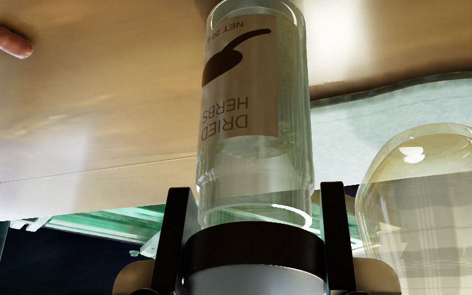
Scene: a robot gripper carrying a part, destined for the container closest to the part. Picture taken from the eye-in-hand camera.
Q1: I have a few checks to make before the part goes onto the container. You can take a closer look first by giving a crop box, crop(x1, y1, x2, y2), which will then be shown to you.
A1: crop(160, 85, 370, 295)
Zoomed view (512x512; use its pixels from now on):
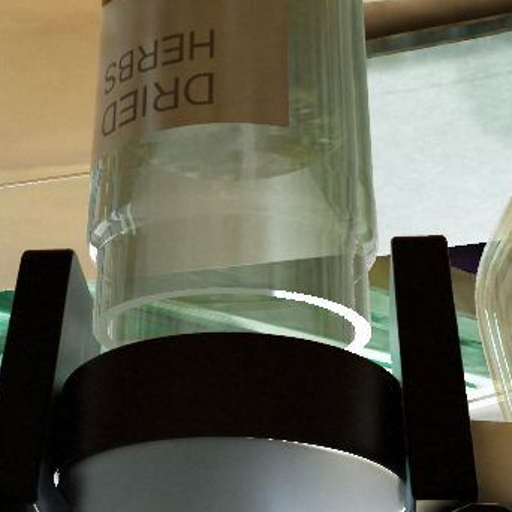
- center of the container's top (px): (231, 335)
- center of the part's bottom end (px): (233, 405)
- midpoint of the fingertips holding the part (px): (237, 275)
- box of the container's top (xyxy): [93, 288, 370, 373]
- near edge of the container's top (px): (231, 287)
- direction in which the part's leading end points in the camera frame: [0.03, -0.82, 0.57]
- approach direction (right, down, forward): [0.02, -0.89, 0.45]
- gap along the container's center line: 11.6 mm
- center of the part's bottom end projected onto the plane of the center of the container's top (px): (233, 318)
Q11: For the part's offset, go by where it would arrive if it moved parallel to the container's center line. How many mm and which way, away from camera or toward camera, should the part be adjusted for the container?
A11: 7.2 mm away from the camera.
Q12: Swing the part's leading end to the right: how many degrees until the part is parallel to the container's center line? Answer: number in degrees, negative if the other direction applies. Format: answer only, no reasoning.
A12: 0
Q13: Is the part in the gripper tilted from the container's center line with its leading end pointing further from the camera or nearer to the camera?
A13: further
